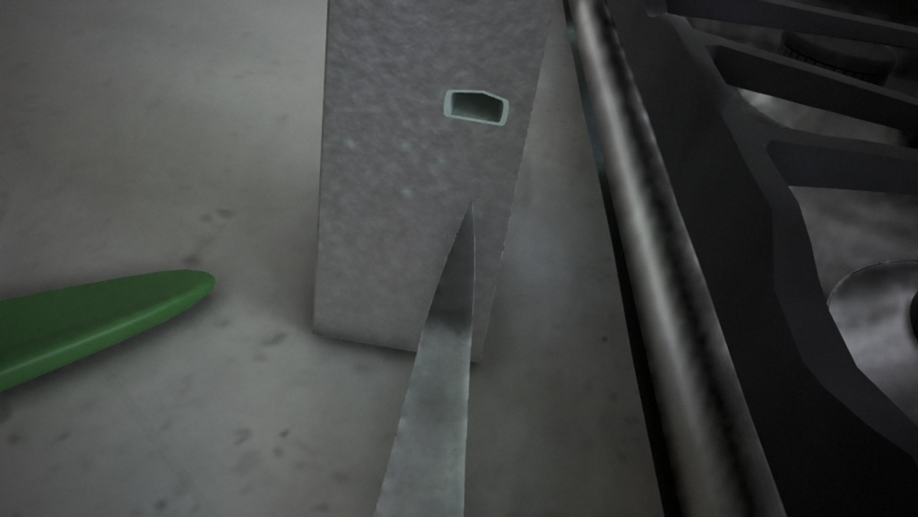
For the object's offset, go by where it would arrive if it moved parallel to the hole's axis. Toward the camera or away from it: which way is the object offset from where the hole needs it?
Away
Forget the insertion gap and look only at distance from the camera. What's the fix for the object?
Move it toward the camera.
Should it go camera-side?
Yes.
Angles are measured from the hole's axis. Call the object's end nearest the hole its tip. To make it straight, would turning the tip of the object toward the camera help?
No
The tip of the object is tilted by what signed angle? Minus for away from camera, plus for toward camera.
+1.7°
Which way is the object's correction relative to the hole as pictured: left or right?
Left
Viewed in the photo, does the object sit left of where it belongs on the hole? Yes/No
No
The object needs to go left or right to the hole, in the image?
Left
